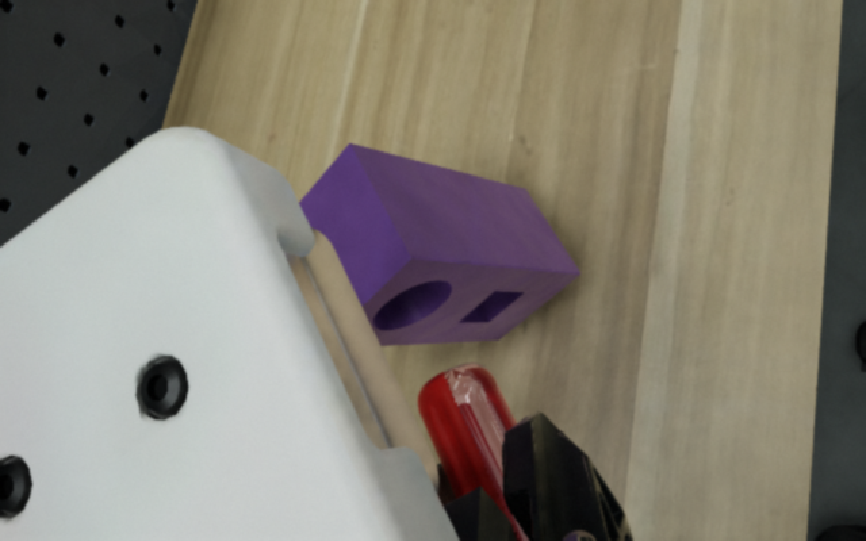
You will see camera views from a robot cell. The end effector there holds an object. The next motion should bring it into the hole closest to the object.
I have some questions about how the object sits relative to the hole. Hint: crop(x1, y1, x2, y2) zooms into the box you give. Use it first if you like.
crop(250, 170, 610, 530)
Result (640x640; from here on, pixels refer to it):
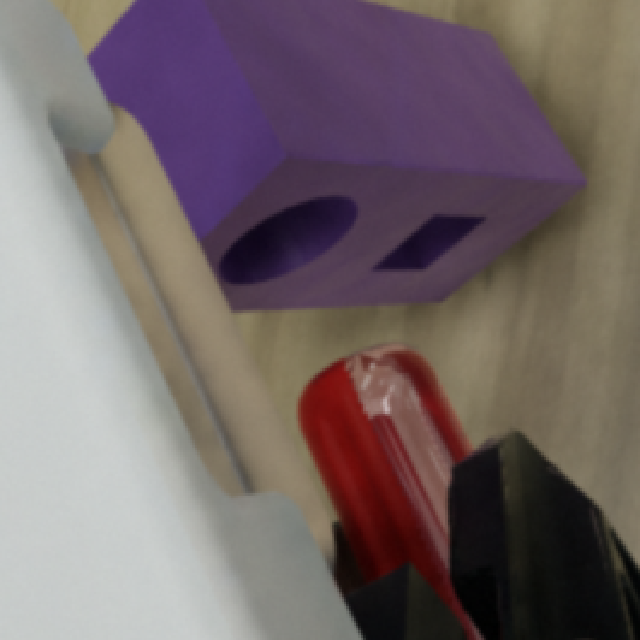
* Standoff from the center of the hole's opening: 22.8 mm
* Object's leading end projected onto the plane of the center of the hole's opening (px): (288, 242)
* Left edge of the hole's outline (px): (220, 277)
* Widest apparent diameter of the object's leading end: 123 px
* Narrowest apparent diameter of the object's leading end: 37 px
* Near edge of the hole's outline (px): (274, 214)
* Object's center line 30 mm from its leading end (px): (439, 553)
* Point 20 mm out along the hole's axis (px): (345, 349)
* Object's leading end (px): (352, 366)
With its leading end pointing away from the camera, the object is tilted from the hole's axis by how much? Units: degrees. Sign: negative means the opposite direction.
1.2
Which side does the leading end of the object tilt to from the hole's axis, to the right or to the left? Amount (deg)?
Right, 2.7°
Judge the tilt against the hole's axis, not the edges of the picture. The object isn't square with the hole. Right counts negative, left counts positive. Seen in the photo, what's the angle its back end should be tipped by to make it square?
-2.7°
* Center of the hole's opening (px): (289, 241)
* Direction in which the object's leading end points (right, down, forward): [-0.39, -0.81, 0.43]
